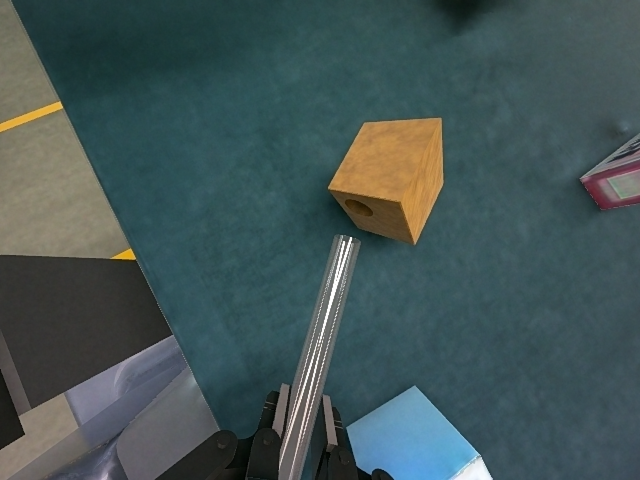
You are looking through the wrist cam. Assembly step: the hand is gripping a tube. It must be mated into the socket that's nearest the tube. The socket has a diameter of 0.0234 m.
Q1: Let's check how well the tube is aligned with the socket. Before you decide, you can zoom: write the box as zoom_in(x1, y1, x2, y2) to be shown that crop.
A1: zoom_in(220, 170, 390, 340)
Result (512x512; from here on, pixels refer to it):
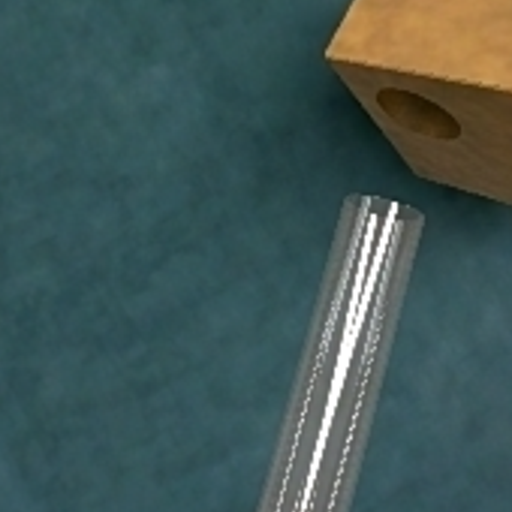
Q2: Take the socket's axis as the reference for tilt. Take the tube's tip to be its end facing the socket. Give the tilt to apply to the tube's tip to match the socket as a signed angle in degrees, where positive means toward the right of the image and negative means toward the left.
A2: +11.9°
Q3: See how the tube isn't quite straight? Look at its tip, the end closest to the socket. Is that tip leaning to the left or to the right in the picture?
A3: Left
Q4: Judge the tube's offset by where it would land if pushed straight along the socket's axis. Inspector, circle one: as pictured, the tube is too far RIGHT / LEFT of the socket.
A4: Right
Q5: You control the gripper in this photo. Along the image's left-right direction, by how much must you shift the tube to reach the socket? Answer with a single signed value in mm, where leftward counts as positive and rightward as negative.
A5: +3.3 mm
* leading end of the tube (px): [384, 208]
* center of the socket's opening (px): [417, 115]
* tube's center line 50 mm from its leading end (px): [329, 413]
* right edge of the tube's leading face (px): [424, 219]
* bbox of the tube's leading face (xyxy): [345, 193, 424, 221]
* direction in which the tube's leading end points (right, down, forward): [0.28, -0.94, 0.18]
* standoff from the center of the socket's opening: 25.1 mm
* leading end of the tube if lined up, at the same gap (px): [372, 202]
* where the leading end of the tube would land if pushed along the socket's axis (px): [429, 120]
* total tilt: 12.0°
